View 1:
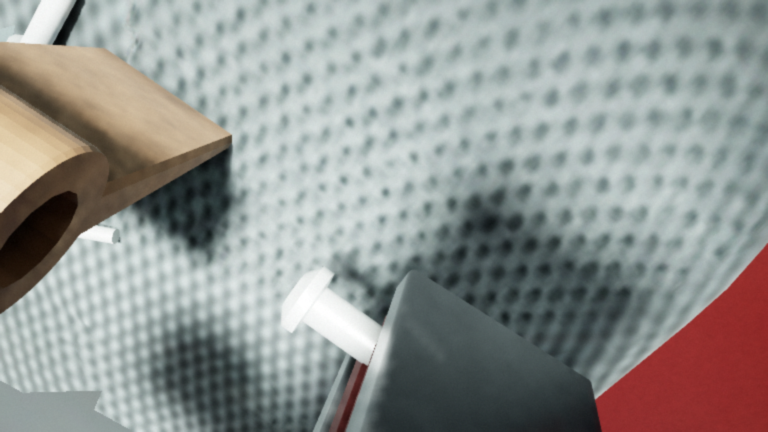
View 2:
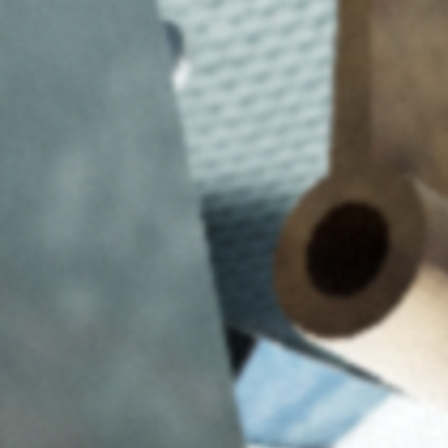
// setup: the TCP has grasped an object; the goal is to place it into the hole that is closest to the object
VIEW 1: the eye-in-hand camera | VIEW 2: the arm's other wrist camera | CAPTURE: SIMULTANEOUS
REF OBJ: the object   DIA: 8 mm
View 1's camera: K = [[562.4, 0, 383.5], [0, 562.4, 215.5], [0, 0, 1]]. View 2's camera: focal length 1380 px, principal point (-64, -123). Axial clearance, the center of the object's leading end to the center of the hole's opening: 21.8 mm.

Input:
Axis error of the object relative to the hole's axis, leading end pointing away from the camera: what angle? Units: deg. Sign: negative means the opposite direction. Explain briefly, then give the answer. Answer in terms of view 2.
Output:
Leading end at (174, 65)
10 mm back along its center line: (100, 32)
If it were straight, that would be at (102, 19)
The difference has a component of 3.7 px nearer to the camera
At about 5.55 px/mm, that's 3.7 / 5.55 = 0.7 mm
Its tail end leans asin(0.7 / 10) = 4° that way, so its leading end points further from the camera
Final answer: 4
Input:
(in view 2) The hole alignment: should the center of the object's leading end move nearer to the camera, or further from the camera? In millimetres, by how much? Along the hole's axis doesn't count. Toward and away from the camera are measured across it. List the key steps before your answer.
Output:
View 2: leading end at (174, 65), hole at (346, 248)
View 1: leading end at (294, 289), hole at (36, 239)
Let g be the gap along the axis, d the offset away from view 2's camera, and s the offset downward in view 2
s ≈ -6.6 mm
In view 2 it looks 22.4 mm out along the axis: 0.71 g + 0.7 d + 0.02 s = 22.4
In view 1 it looks -9.8 mm across the axis (down is positive): -1.0 d - 0.05 s = -9.8
Solving: g = 21.7 mm, d = 10.1 mm
Final answer: 10.1 mm nearer
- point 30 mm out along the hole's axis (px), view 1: (320, 416)
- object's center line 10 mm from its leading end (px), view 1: (368, 342)
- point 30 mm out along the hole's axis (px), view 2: (130, 119)
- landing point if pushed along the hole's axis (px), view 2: (317, 156)
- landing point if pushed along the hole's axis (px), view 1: (121, 176)
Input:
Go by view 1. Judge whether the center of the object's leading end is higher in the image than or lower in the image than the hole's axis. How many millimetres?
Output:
9.1 mm higher
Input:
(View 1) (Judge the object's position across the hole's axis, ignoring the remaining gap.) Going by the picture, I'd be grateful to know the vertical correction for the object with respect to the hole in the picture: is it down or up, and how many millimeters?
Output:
Down, 9.1 mm
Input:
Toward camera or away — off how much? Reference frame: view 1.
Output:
7.9 mm away from the camera.
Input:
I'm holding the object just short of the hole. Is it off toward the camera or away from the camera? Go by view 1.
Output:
It's off away from the camera.
